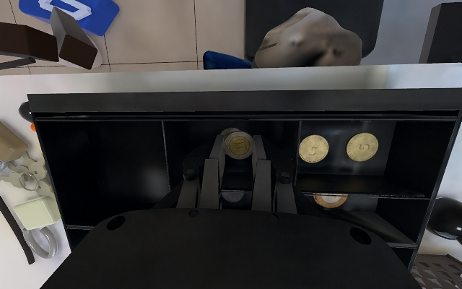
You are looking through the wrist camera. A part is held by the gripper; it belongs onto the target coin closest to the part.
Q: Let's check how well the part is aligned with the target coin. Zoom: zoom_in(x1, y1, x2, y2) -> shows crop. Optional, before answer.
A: zoom_in(200, 110, 300, 210)
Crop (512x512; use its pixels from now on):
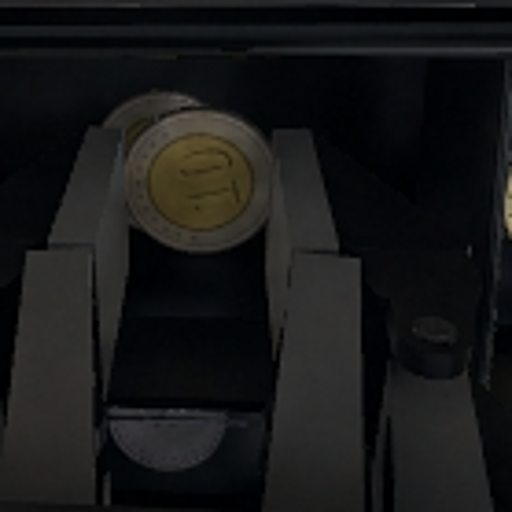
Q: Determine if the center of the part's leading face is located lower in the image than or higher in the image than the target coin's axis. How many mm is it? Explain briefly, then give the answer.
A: Leading end at [200, 179], target coin at [163, 164]
Gap along the axis ≈ 9.5 mm
Pushed straight on, it lands at [201, 167]
Its miss has a component of 2.0 px toward the bottom of the picture
Scale that way ≈ 5.36 px/mm
Offset = 2.0 / 5.36 = 0.4 mm
=> Lower, 0.4 mm
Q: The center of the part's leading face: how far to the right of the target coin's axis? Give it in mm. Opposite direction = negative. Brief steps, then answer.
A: Leading end at [200, 179], target coin at [163, 164]
Gap along the axis ≈ 9.5 mm
Pushed straight on, it lands at [201, 167]
Its miss has a component of 38.7 px right
Scale that way ≈ 5.49 px/mm
Offset = 38.7 / 5.49 = 7.0 mm
=> 7.0
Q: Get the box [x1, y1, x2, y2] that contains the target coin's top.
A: [90, 92, 236, 235]
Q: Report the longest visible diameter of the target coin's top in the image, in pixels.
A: 147 px
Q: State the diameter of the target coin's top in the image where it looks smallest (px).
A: 141 px
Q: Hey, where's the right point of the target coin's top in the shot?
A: [237, 165]
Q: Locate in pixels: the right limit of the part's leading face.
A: [279, 180]
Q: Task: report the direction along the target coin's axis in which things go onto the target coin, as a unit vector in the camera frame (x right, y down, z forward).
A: [0.07, -0.23, 0.97]
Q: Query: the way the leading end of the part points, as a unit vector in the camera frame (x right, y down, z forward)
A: [0.06, -0.42, 0.91]
